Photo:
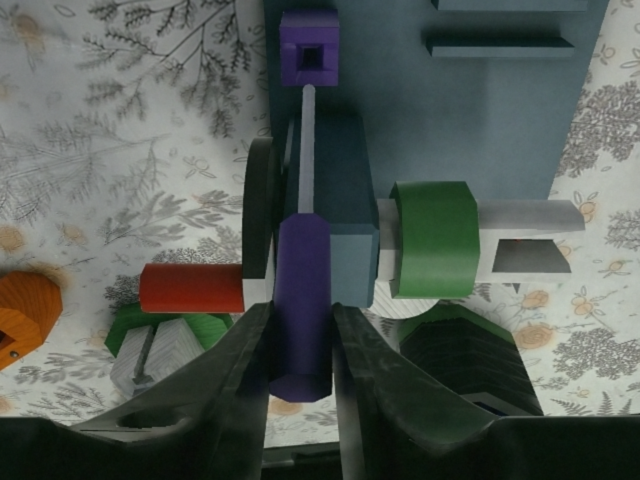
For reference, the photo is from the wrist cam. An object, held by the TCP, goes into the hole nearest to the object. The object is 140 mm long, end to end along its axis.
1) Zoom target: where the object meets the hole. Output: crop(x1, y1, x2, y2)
crop(250, 20, 380, 150)
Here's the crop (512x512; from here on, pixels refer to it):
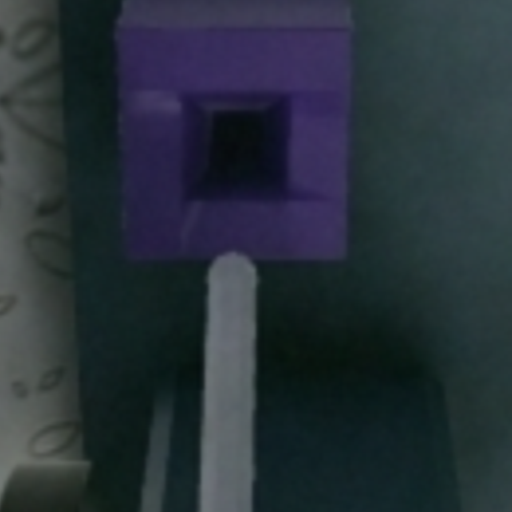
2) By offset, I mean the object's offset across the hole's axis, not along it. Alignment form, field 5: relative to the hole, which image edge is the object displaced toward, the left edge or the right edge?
Right edge
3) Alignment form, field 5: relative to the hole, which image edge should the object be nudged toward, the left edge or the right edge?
Left edge
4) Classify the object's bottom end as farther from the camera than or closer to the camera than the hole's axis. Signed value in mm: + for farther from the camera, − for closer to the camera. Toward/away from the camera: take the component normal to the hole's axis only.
8.5
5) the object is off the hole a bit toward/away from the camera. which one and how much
away, 8.5 mm
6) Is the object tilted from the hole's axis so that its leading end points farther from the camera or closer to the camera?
Closer
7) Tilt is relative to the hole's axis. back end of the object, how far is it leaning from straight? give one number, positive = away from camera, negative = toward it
+12°
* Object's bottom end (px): (232, 265)
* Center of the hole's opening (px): (234, 147)
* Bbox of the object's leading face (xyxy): [211, 246, 254, 284]
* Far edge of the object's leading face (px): (231, 284)
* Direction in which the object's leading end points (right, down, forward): [0.00, -0.74, 0.67]
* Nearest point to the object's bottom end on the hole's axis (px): (231, 188)
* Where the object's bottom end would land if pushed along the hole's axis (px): (235, 222)
